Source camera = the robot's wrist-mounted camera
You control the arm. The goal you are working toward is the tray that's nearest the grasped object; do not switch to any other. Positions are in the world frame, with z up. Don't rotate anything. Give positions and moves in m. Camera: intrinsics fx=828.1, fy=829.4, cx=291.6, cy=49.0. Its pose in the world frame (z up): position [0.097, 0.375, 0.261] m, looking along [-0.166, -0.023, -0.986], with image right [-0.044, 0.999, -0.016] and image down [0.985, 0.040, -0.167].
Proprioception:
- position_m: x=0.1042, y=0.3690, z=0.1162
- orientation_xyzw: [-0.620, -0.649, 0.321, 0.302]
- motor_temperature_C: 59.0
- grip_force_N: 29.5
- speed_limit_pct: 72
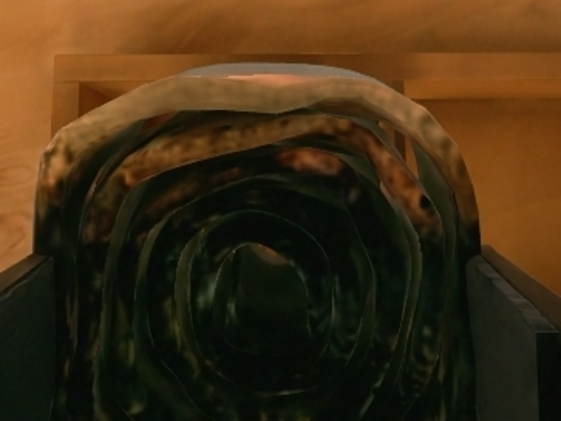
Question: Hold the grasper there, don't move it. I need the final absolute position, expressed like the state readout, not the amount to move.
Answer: x=0.1042, y=0.3690, z=0.1162

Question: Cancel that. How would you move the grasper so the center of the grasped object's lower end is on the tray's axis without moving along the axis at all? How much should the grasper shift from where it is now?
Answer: x=0.0041, y=-0.0109, z=0.0000

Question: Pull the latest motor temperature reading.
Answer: 59.0 C
